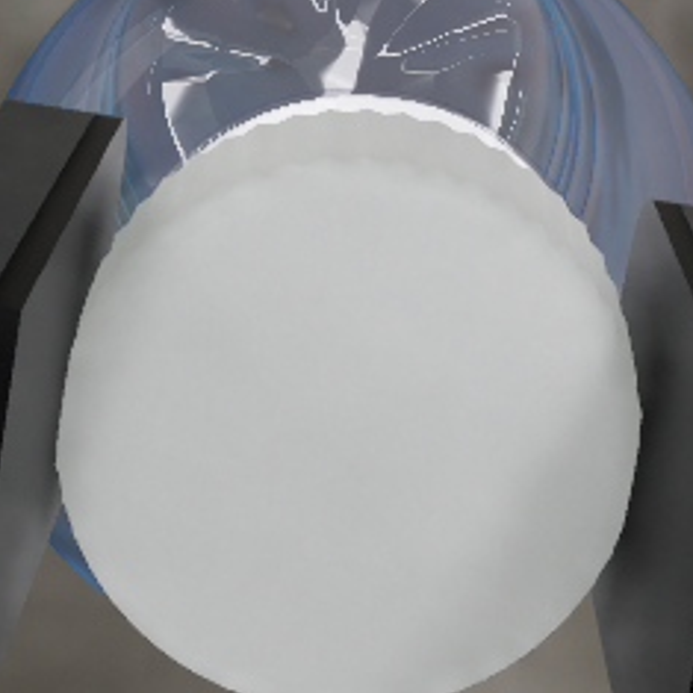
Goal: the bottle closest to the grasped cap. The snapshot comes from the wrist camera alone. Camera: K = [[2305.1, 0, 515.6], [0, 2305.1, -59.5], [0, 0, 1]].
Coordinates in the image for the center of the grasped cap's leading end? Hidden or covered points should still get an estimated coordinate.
[354, 375]
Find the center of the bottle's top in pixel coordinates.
[355, 341]
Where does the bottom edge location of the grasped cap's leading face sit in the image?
[355, 633]
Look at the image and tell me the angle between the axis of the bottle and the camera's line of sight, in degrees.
13 degrees
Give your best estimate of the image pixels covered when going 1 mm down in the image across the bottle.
16.3
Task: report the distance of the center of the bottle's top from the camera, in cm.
14.2 cm
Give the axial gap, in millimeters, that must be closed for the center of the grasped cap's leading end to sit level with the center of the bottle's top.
Unclear from nearly end-on: roughly 5 to 21 mm. A look from the side would help.
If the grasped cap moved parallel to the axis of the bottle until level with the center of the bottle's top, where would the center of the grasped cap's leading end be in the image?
[351, 342]
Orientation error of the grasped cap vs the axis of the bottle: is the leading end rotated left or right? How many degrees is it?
right, 2 degrees
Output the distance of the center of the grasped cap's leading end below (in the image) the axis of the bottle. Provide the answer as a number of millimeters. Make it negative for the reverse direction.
0
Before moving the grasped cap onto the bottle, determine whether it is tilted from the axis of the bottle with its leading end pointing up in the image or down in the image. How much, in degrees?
up, 7 degrees
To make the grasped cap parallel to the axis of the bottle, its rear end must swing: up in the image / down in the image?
up
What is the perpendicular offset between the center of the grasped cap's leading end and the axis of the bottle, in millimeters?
0 mm
